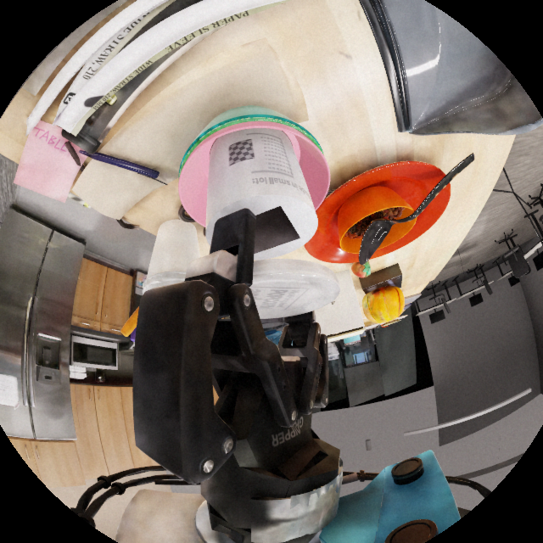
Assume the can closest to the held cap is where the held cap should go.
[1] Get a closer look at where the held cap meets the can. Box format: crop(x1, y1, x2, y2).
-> crop(150, 200, 360, 410)
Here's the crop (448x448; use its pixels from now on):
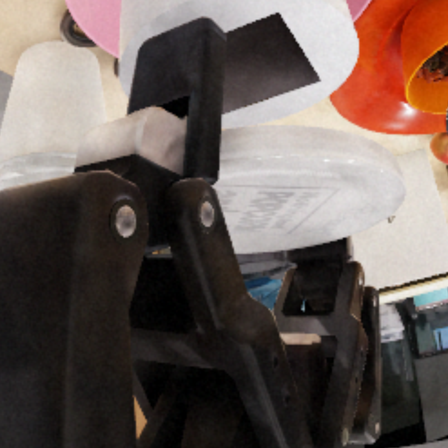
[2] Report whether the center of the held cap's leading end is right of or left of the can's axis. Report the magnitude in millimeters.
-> left, 0.6 mm
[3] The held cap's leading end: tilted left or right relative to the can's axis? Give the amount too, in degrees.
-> right, 5°
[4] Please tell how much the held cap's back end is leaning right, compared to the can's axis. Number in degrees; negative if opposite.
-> -5
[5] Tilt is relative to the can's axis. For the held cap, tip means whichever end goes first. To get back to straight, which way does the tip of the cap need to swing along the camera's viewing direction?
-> Toward the camera
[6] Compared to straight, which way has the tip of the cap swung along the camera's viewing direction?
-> Away from the camera
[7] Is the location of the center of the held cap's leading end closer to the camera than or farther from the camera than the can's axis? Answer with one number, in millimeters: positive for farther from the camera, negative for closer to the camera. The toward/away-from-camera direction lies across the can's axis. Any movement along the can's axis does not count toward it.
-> +1.2
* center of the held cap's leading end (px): (258, 193)
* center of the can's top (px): (240, 73)
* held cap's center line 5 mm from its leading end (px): (259, 211)
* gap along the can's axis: 38.5 mm
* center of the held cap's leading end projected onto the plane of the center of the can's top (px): (239, 76)
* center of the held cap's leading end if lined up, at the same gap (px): (260, 191)
